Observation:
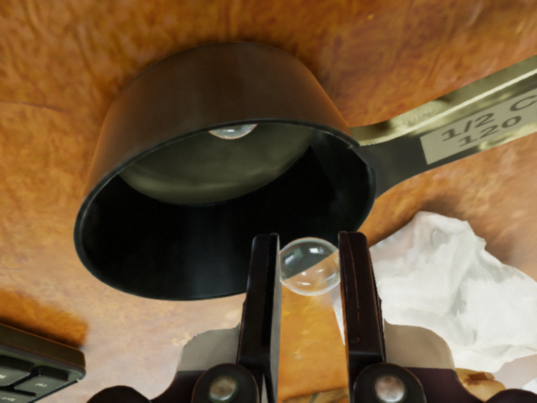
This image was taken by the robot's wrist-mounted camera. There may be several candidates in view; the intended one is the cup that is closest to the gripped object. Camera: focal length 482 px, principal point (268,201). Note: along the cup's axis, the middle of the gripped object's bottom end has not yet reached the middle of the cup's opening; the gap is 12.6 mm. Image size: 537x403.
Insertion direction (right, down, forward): [-0.18, -0.79, 0.59]
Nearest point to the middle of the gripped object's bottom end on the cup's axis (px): (235,271)
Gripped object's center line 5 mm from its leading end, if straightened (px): (314,274)
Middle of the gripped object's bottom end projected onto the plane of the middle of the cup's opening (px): (299,218)
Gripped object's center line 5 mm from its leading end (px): (310,271)
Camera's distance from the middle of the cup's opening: 13.3 cm

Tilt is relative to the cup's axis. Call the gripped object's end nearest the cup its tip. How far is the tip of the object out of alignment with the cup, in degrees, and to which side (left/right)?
11 degrees, right
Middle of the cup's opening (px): (228,231)

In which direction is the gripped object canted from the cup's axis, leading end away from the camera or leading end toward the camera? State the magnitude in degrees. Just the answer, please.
Away, 16°

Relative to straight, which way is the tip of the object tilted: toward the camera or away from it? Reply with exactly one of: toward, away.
away
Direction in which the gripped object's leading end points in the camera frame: [0.06, -0.63, 0.78]
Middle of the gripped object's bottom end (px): (309,257)
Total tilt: 20°
